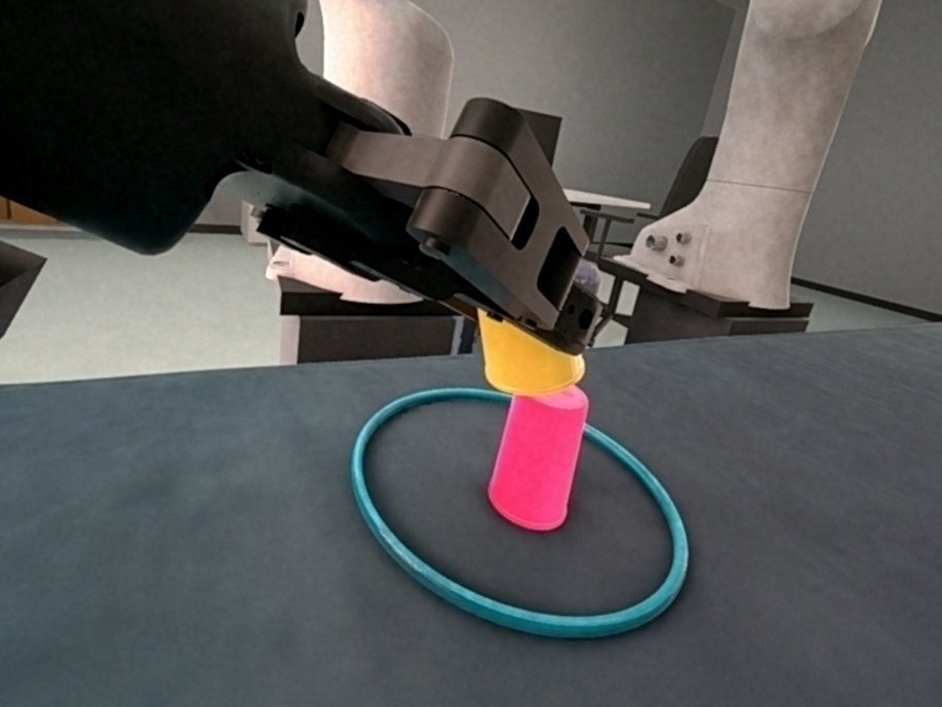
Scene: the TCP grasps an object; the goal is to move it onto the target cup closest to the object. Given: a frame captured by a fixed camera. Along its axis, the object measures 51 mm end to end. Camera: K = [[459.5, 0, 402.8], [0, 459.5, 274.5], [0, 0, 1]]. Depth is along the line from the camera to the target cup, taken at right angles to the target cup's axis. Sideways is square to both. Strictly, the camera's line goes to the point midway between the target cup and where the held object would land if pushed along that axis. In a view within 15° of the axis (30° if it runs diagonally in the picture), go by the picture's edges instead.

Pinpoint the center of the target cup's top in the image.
(552, 389)

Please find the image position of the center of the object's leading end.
(533, 369)

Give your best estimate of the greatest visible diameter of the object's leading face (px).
98 px

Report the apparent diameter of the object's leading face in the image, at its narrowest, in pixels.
49 px

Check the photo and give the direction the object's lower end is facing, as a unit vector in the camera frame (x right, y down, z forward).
[0.20, 0.94, 0.28]

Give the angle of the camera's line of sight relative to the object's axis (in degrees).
60°

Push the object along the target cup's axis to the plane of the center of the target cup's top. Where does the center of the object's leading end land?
(528, 391)

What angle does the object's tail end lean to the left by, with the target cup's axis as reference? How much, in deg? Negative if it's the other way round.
17

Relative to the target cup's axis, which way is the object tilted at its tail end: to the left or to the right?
Left

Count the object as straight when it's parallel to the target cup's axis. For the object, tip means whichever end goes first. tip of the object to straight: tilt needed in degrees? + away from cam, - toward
-9°

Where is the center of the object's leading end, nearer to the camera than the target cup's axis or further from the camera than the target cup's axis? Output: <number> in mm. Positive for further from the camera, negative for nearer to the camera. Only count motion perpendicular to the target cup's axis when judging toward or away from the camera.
-8.0

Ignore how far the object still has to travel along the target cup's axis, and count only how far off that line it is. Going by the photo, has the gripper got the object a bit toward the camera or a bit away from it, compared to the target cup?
A bit toward the camera, 8.0 mm.
